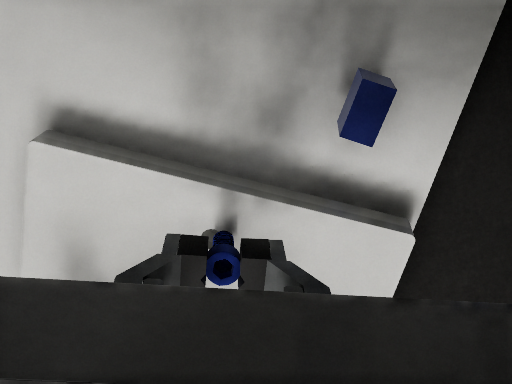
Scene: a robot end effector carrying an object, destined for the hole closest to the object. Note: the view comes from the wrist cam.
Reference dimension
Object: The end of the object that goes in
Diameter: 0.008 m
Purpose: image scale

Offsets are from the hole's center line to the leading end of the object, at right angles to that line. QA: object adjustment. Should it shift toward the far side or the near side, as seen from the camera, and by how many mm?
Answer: Far side, 3 mm

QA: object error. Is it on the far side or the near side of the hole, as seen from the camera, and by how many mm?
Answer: Near side, 3 mm

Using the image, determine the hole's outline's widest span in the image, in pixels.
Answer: 23 px

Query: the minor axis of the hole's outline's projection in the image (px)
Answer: 20 px

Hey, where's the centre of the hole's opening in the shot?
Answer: x=212, y=239

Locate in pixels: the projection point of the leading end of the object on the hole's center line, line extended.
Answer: x=211, y=242

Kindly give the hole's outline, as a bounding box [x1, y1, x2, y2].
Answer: [200, 229, 223, 249]

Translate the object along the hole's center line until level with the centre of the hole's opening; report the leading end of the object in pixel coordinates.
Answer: x=224, y=236

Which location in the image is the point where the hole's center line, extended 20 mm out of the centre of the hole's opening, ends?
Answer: x=203, y=266

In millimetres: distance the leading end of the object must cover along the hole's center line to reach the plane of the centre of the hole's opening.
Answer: 2 mm

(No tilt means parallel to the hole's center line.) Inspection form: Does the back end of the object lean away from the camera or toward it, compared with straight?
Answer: The back end leans 11° toward the camera.

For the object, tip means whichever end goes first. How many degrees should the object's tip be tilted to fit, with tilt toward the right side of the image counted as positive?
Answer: 5°

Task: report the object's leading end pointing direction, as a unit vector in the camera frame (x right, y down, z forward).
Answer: [-0.05, -0.26, 0.96]

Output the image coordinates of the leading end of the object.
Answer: x=223, y=239
